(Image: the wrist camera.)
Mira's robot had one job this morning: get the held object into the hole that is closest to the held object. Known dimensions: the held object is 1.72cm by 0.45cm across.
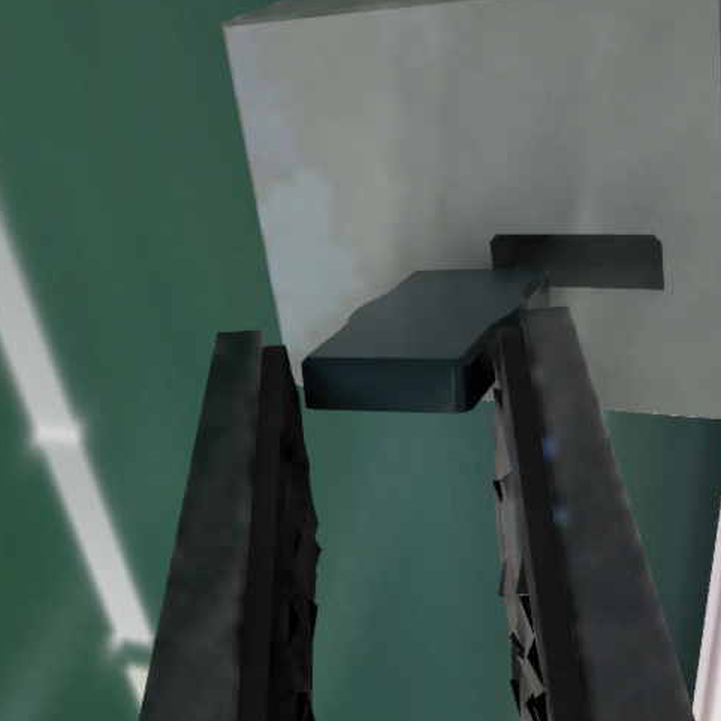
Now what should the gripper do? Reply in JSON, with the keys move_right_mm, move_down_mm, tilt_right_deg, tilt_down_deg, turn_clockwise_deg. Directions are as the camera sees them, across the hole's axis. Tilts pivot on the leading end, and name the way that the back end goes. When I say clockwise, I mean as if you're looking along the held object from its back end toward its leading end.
{"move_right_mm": 8.5, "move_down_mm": -3.7, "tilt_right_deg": -8, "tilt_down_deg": 8, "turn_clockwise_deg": -1}
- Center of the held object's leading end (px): (481, 288)
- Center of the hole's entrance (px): (574, 261)
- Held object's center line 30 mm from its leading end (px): (391, 374)
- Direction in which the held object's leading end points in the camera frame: [0.40, -0.34, 0.85]
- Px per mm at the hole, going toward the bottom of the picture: 8.9
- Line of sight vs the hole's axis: 28 degrees
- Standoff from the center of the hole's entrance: 3.8 mm
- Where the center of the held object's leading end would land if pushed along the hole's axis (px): (495, 276)
